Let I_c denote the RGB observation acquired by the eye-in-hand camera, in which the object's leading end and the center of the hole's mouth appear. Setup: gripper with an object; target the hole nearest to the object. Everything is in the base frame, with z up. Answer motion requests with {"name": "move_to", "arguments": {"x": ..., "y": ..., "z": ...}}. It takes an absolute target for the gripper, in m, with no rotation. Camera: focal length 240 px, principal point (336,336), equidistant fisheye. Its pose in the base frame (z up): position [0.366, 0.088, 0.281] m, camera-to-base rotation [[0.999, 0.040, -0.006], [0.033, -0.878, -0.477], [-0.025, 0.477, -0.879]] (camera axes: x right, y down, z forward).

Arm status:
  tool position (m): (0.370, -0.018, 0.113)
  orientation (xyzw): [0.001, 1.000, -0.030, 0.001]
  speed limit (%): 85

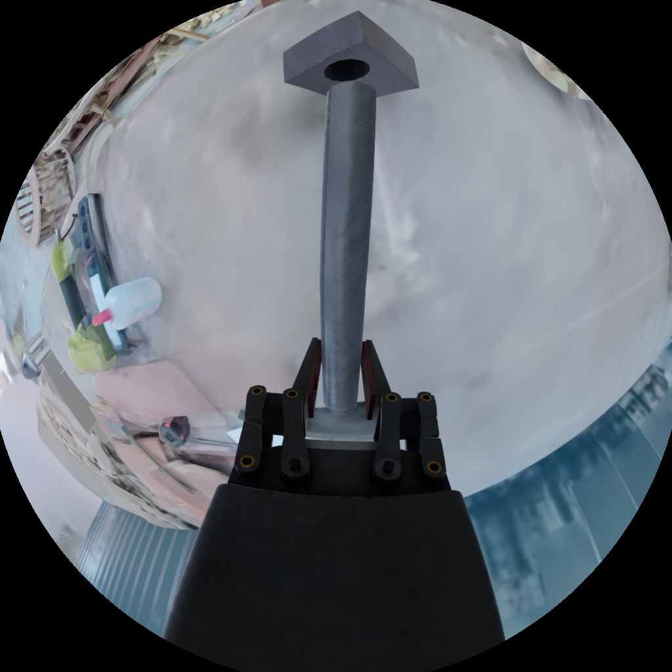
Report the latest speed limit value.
85%

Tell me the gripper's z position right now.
0.113 m

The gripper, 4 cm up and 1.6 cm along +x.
{"name": "move_to", "arguments": {"x": 0.386, "y": -0.018, "z": 0.153}}
